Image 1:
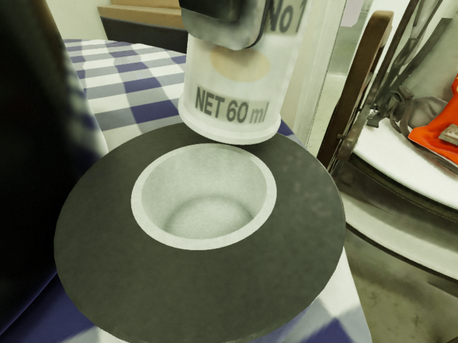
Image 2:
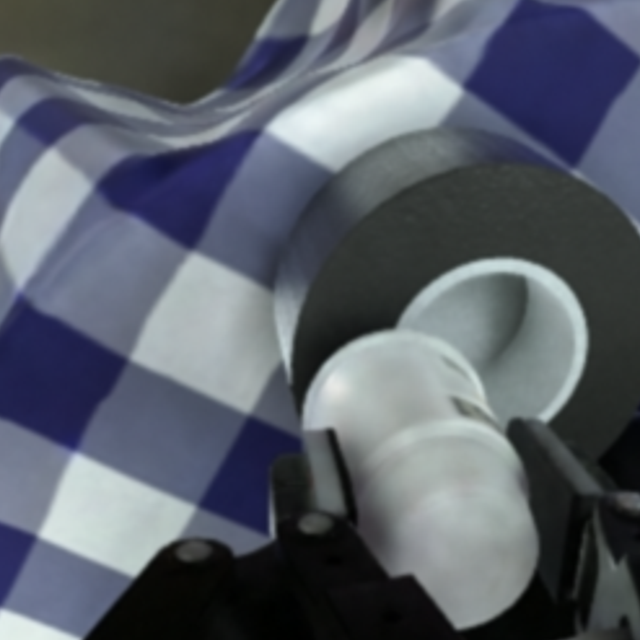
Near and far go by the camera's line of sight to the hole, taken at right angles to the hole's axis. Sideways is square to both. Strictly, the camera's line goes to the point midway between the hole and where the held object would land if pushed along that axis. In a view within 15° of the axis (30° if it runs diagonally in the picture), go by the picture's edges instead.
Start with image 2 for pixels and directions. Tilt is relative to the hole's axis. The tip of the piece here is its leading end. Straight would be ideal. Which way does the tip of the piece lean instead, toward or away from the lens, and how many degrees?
Away from the lens, 10.3°

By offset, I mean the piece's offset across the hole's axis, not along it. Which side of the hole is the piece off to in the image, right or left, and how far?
Left, 28.5 mm
